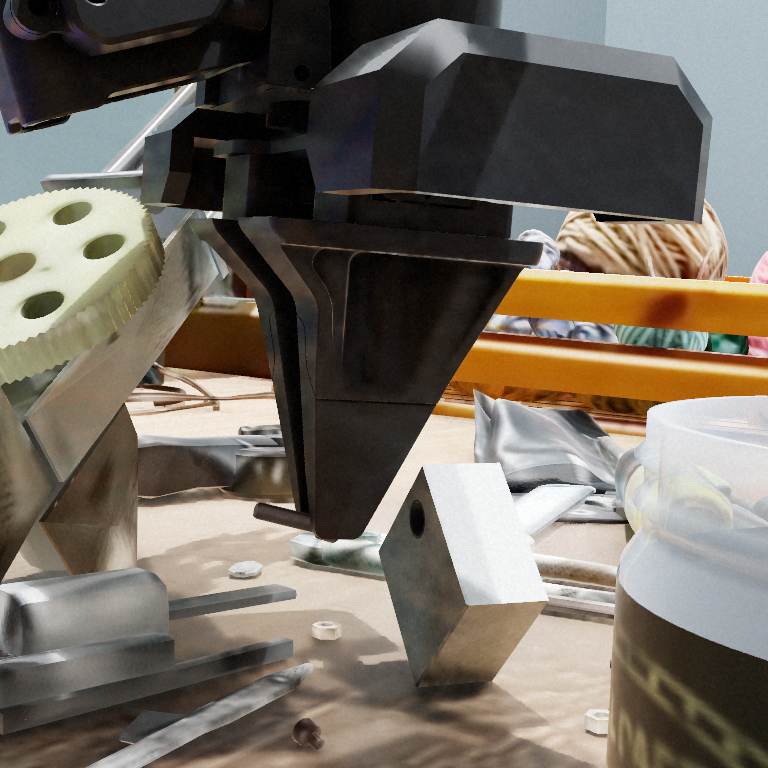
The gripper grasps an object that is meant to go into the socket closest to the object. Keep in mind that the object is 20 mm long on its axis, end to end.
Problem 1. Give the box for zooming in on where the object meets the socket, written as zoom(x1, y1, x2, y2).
zoom(170, 430, 460, 720)
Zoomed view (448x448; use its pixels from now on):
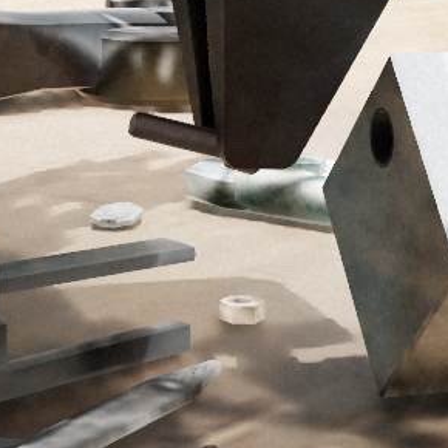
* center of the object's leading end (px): [259, 154]
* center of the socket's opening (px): [381, 137]
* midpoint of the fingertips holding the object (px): [254, 162]
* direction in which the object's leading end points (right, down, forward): [0.91, 0.25, 0.34]
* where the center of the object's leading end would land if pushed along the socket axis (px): [381, 149]
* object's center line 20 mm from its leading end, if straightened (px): [129, 159]
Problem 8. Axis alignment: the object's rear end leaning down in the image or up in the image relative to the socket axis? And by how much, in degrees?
up, 15°
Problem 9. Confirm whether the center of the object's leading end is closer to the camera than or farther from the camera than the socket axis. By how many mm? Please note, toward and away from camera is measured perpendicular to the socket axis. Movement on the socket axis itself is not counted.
farther, 0.4 mm
